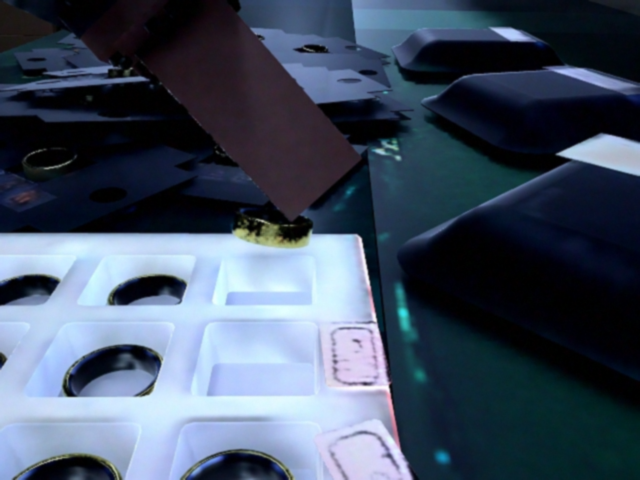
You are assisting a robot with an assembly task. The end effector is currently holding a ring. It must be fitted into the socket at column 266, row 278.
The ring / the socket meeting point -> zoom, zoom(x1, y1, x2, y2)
zoom(150, 140, 360, 350)
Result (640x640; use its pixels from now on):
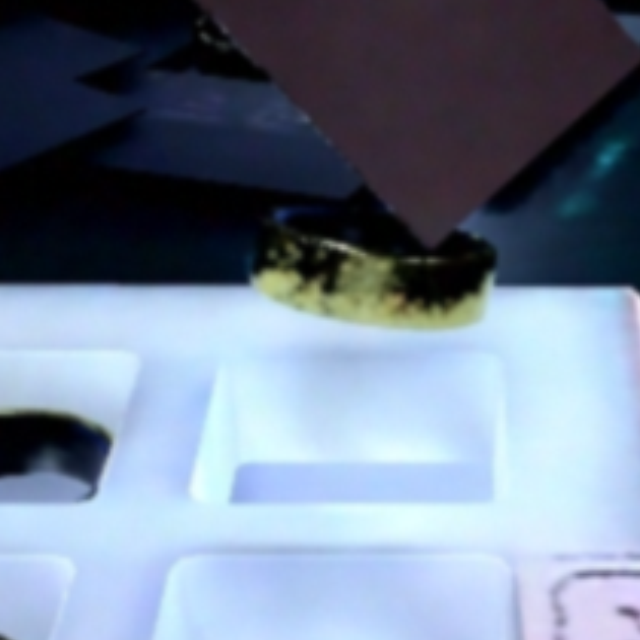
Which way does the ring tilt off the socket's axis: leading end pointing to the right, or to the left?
Left
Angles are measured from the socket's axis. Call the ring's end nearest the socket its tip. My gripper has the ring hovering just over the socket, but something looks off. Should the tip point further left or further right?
Further right.
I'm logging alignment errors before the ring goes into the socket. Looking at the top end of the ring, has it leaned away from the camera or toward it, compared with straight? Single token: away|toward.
away
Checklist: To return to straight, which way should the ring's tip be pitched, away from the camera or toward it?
The tip should be pitched 14.3° away from the camera.
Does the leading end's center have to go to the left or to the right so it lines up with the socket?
Left
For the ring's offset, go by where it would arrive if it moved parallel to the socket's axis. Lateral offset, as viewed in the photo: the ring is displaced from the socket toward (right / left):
Right
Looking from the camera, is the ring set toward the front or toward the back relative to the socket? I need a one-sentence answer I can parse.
It is set toward the back.
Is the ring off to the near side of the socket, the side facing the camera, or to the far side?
far
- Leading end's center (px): (368, 301)
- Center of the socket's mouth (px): (355, 422)
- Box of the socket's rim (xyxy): [189, 353, 505, 502]
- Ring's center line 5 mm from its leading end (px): (376, 251)
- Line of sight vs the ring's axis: 77.9°
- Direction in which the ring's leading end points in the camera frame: [-0.16, 0.97, 0.20]
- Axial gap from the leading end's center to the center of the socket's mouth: 5.9 mm
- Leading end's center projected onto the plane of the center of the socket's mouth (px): (370, 353)
